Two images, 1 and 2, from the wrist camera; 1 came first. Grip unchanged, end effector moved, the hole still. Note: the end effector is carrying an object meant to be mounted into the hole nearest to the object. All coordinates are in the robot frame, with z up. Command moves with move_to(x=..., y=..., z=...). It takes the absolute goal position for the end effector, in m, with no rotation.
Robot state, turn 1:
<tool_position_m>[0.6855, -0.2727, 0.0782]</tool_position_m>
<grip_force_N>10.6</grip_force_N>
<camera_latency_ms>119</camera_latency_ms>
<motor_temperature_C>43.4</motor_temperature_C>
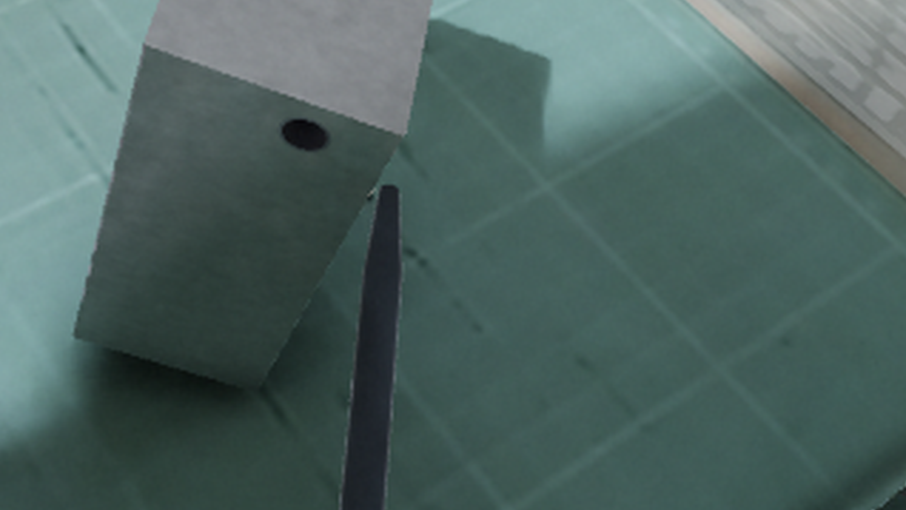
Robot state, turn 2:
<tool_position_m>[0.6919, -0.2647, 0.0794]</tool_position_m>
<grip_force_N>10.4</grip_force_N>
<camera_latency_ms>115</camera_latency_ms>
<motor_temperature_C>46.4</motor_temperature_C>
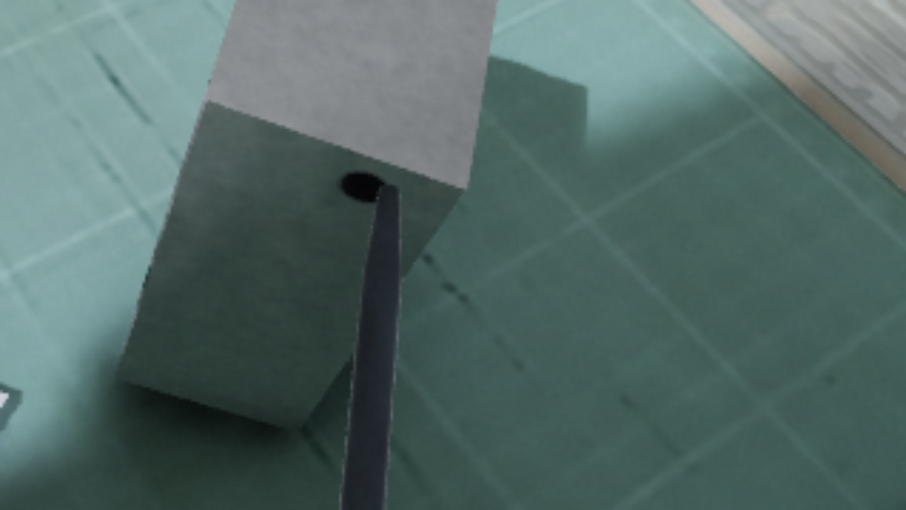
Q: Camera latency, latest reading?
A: 115 ms
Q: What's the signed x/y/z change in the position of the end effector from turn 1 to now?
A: [0.0064, 0.0080, 0.0012]
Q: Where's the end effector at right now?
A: [0.6919, -0.2647, 0.0794]
